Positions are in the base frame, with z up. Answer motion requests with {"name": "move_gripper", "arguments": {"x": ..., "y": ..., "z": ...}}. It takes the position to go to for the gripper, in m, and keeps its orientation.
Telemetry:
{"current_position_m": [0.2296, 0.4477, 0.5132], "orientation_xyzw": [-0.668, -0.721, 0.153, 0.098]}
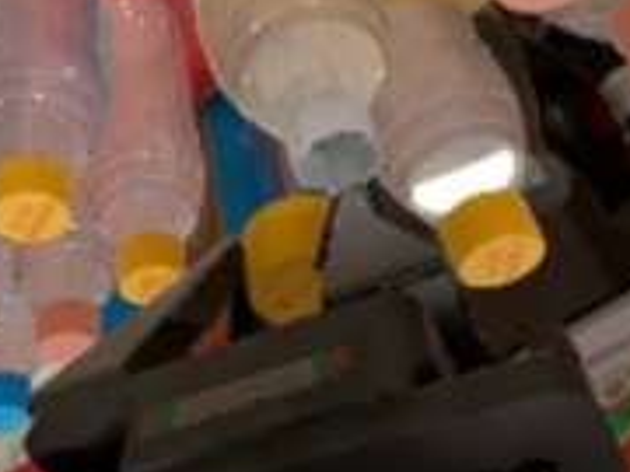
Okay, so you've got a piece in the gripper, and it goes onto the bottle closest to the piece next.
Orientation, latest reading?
[-0.668, -0.721, 0.153, 0.098]
